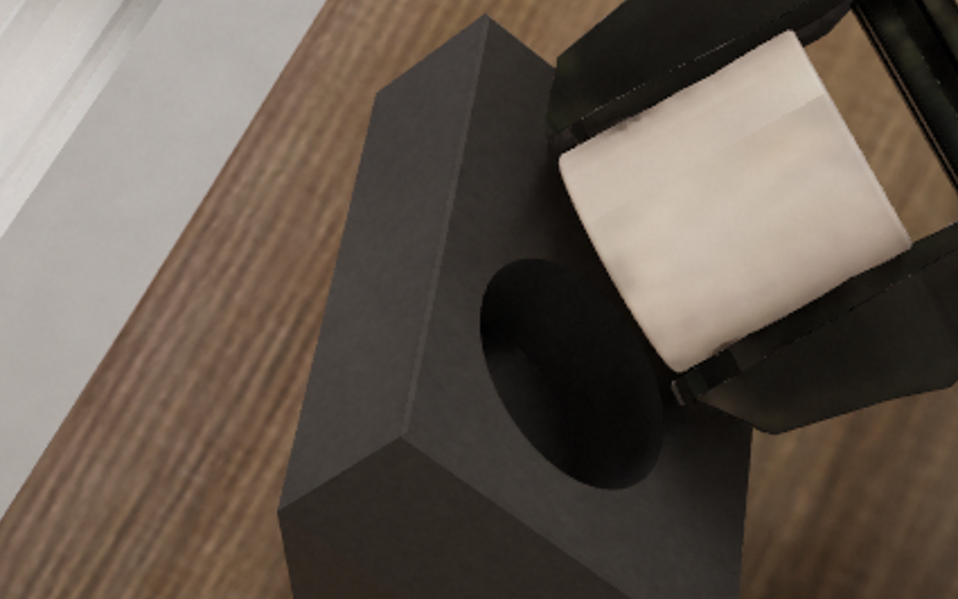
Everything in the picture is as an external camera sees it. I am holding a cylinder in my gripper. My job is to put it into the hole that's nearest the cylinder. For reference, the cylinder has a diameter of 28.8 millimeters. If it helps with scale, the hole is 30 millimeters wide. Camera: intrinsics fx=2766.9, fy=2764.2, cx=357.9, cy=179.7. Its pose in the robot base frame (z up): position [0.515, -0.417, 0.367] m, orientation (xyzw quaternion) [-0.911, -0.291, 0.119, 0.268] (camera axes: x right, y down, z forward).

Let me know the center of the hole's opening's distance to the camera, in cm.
32.8 cm
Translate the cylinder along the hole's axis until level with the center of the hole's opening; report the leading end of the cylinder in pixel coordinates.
(550, 307)
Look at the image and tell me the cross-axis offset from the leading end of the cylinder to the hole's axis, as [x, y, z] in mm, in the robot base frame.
[6.7, -4.8, -2.0]
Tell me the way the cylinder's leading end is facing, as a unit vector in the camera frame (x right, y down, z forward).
[-0.86, 0.48, 0.16]
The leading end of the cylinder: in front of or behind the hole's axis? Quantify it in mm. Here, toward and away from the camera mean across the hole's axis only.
behind, 2.8 mm
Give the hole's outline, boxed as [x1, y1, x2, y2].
[480, 258, 663, 489]
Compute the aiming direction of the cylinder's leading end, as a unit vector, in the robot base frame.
[-0.53, -0.77, -0.35]
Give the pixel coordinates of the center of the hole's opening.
(573, 372)
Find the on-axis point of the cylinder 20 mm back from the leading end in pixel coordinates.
(769, 182)
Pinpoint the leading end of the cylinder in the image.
(617, 265)
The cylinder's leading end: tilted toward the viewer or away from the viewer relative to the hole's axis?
toward
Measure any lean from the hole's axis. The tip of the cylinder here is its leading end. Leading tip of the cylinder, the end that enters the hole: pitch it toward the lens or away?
Away
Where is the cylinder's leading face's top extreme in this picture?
(557, 157)
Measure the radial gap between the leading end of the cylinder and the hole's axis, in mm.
8.4 mm
